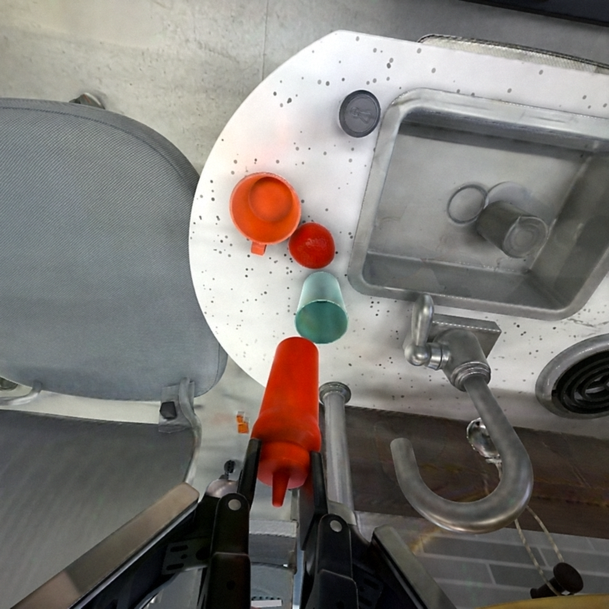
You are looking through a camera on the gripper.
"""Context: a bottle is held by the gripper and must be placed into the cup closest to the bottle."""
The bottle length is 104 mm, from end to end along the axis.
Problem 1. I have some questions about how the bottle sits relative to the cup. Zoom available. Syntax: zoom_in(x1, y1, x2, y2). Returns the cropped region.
zoom_in(110, 220, 420, 530)
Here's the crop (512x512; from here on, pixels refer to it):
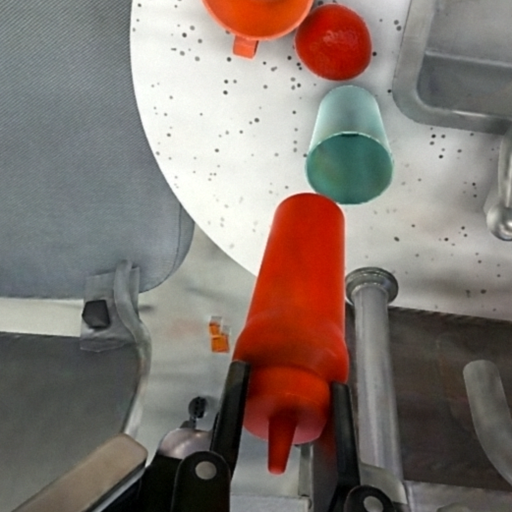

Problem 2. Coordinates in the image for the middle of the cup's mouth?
(349, 170)

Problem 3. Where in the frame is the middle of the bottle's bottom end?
(309, 219)

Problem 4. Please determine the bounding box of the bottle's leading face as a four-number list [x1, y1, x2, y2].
[274, 190, 345, 245]

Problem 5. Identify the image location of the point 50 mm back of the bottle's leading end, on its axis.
(297, 311)

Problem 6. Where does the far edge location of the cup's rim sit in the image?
(347, 204)

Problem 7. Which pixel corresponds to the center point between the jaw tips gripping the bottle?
(284, 396)

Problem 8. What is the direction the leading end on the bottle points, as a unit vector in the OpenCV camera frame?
[0.07, -0.53, 0.85]

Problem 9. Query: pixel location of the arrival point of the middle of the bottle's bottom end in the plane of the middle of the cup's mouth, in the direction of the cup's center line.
(315, 150)

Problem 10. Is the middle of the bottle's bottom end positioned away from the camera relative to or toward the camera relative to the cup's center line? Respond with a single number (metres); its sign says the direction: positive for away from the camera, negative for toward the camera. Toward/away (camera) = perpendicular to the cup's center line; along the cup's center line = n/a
-0.0119

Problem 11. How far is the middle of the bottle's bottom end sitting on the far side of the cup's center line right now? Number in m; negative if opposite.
-0.0119

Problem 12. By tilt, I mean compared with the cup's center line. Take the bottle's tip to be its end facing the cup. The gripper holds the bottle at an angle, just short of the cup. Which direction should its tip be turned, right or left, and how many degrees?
Left, 2 degrees

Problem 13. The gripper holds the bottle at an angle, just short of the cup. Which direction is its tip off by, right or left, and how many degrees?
Right, 2 degrees

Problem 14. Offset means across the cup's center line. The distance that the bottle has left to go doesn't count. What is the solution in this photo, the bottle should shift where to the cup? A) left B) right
B

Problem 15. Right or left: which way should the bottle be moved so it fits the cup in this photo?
right
